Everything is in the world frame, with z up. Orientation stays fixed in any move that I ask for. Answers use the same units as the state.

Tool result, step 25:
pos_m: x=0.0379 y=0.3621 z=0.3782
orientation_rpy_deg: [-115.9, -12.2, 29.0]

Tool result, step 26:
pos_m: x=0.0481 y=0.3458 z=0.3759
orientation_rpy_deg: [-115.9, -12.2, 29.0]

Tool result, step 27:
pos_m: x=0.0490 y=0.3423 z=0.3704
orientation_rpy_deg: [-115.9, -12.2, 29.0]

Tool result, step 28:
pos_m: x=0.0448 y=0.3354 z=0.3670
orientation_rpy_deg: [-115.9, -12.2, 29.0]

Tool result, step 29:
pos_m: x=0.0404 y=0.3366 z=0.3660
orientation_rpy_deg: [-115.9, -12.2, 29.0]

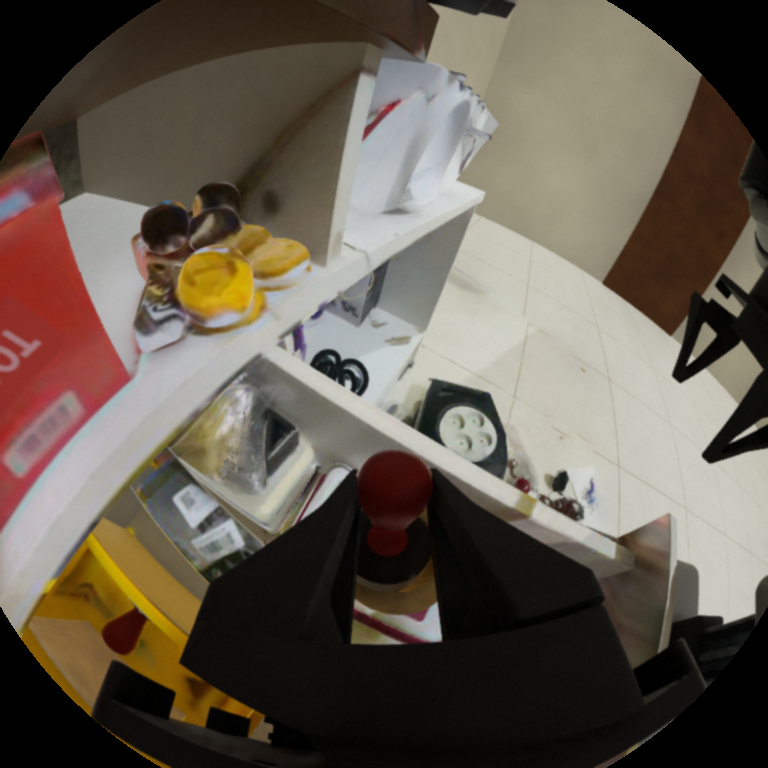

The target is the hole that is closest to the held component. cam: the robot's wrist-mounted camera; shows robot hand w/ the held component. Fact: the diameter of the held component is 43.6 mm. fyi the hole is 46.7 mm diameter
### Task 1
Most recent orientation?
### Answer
[-115.9, -12.2, 29.0]
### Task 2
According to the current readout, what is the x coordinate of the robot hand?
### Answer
0.0404
